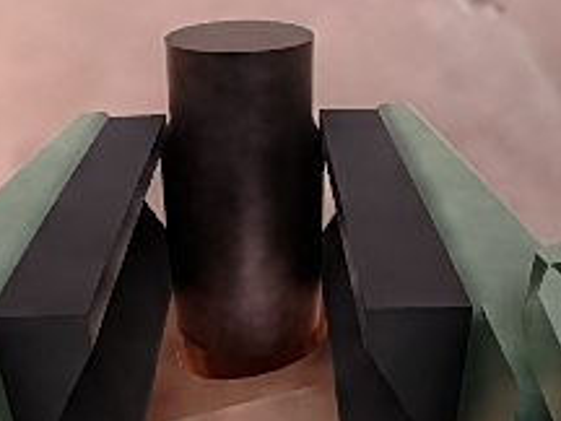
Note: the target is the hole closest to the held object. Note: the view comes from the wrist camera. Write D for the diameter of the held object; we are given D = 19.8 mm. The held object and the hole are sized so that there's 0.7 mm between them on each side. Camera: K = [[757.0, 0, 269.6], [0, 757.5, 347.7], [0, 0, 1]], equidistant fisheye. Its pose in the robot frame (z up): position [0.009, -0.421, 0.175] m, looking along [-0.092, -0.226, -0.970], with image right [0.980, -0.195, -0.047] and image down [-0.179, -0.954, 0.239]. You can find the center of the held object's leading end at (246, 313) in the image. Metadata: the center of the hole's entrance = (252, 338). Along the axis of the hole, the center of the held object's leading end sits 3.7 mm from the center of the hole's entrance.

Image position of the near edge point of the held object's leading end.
(254, 356)

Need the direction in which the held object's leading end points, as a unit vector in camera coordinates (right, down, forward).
[0.01, 0.81, 0.59]

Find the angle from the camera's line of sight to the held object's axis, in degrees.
56.5°

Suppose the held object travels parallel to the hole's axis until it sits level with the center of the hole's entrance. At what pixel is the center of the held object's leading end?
(252, 336)

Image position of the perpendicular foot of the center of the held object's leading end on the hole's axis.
(246, 314)

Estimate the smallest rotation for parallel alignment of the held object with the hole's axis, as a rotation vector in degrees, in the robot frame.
[-8, -3, 11]

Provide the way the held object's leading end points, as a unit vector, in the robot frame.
[-0.19, -0.91, -0.38]

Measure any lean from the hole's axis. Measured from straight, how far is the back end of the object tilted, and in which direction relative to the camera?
9.9°, toward the camera

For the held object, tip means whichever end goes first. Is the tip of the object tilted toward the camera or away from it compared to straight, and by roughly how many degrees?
Away from the camera, 9.9°

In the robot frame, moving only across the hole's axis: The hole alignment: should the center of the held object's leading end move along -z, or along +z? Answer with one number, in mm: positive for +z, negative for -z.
+1
